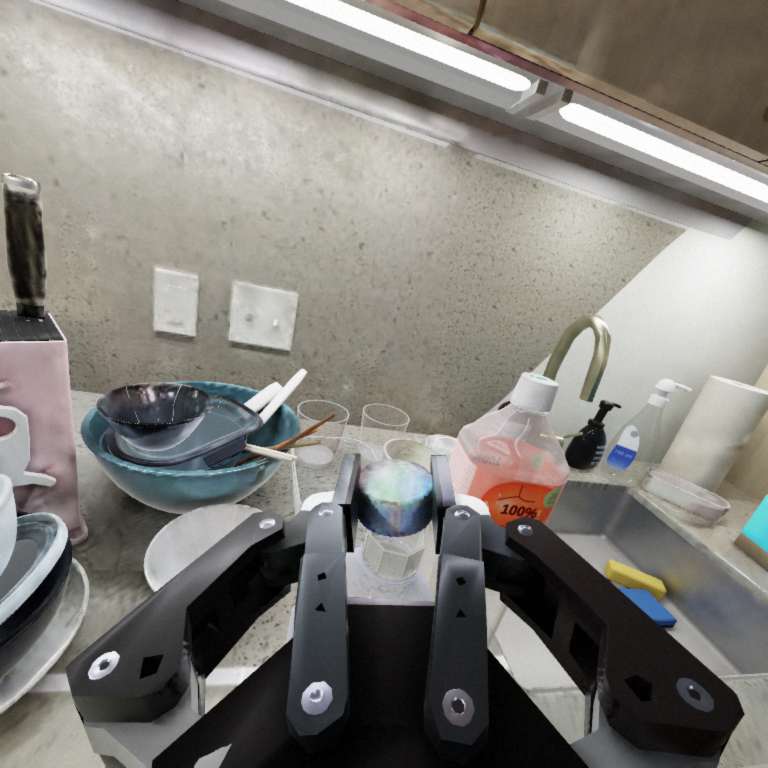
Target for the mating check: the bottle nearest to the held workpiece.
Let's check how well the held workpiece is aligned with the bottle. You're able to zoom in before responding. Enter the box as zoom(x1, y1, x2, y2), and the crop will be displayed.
zoom(310, 450, 440, 580)
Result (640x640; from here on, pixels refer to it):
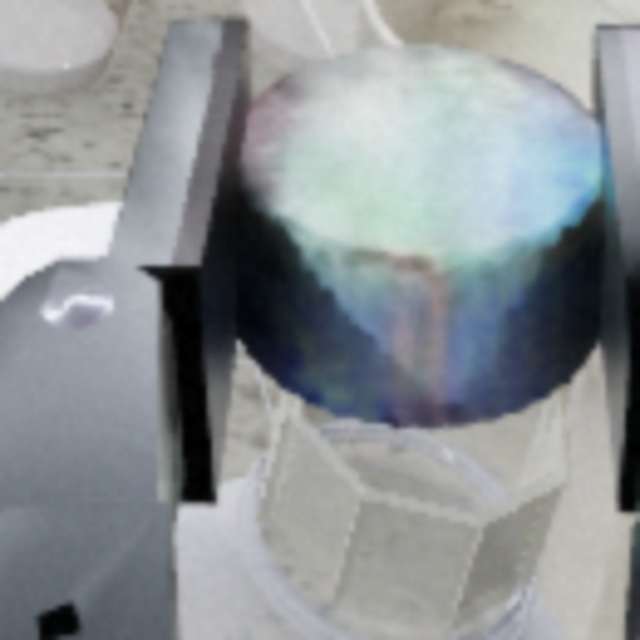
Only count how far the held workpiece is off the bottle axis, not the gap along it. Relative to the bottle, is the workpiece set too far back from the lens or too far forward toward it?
Too far forward toward the lens, 5 mm.
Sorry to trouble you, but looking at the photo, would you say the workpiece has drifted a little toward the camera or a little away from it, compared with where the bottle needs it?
toward
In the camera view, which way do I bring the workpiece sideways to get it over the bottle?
To the right
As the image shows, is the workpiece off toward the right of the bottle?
No
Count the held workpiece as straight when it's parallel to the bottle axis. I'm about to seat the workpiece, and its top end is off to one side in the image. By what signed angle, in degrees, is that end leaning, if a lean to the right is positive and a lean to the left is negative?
-12.6°
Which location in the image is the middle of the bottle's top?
(428, 405)
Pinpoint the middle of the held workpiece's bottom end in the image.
(416, 295)
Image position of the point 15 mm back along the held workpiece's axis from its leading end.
(419, 150)
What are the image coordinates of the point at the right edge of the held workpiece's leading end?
(607, 325)
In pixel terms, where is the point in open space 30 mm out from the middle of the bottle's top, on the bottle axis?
(508, 141)
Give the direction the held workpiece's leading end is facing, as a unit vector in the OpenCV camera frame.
[-0.01, 0.95, 0.32]
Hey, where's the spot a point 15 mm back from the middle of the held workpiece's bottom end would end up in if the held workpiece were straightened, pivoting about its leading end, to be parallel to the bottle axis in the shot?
(457, 155)
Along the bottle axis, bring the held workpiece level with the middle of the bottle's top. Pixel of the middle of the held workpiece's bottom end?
(377, 430)
